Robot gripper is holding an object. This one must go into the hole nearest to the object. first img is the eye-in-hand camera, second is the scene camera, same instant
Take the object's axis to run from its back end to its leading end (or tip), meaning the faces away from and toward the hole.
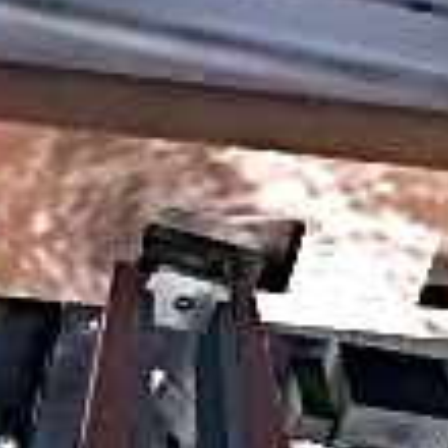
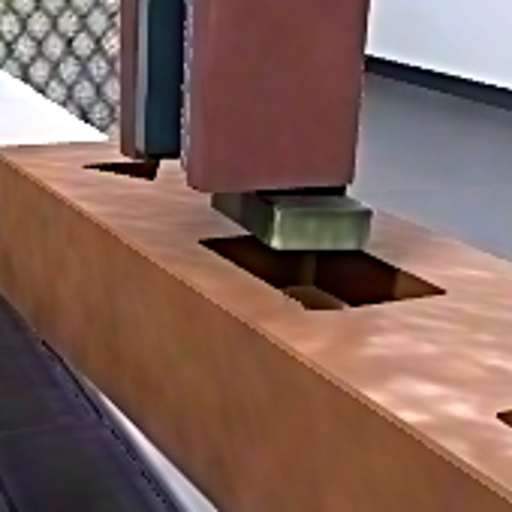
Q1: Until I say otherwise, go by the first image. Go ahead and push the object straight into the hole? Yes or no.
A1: No. Tilt the object's back end 3.7° farther from the camera, pivoting on its leading end. Roll it 9.3° counterclockwise, as seen from its back end. Shift the object 6 mm right. Then slide it straight in.

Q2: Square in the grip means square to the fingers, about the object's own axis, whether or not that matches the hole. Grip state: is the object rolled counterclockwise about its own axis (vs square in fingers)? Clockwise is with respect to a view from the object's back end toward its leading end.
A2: no
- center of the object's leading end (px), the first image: (194, 262)
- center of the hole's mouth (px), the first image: (225, 252)
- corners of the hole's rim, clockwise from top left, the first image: (160, 207), (307, 222), (286, 294), (147, 280)
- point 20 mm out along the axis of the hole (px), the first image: (234, 322)
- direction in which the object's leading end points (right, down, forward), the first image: [0.01, -0.49, 0.87]
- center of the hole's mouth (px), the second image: (315, 265)
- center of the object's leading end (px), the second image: (285, 226)
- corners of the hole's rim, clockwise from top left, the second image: (194, 240), (314, 228), (452, 293), (316, 312)
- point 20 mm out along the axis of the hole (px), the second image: (323, 107)
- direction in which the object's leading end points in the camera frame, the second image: [-0.08, 0.99, 0.06]
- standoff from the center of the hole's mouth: 3 mm
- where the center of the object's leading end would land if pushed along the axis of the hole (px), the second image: (284, 251)
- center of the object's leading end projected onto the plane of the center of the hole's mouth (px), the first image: (194, 251)
